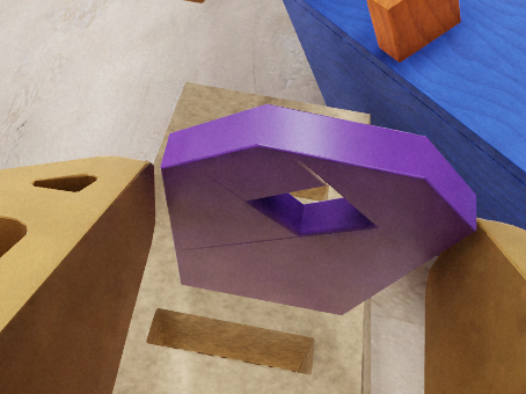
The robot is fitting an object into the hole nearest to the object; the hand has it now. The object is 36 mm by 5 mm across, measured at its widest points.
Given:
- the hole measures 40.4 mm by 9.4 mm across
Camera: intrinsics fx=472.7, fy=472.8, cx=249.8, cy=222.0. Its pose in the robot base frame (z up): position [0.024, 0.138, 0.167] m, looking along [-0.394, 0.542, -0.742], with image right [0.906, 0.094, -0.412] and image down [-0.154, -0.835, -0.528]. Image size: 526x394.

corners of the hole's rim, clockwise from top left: [156, 307], [315, 338], [311, 375], [145, 343]
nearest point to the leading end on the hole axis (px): [235, 307]
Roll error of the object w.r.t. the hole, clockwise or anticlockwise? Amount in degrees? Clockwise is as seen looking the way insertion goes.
anticlockwise, 1.1°
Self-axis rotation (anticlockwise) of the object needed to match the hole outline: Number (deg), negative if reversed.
-1.1
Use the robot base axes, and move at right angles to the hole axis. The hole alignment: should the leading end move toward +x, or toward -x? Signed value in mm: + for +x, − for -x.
-4.8
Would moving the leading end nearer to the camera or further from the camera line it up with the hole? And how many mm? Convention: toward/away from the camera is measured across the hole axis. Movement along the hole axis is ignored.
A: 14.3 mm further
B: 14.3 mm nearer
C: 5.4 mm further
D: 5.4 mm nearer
D
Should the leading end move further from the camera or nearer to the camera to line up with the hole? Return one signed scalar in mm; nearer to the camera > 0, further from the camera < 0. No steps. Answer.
5.4
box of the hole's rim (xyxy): [145, 307, 315, 375]
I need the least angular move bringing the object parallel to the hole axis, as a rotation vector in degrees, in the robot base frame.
[-12, -2, 7]
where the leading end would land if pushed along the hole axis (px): [256, 323]
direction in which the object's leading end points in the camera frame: [-0.10, 0.36, 0.93]
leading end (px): [263, 289]
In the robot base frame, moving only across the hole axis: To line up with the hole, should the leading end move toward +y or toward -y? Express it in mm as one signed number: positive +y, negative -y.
-5.1
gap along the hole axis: 18.7 mm
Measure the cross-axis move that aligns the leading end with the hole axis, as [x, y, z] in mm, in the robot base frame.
[-4.8, -5.1, 2.9]
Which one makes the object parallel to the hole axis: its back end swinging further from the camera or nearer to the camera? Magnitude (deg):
further, 14.1°
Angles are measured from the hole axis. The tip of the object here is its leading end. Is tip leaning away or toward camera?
away
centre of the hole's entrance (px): [231, 340]
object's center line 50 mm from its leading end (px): [314, 195]
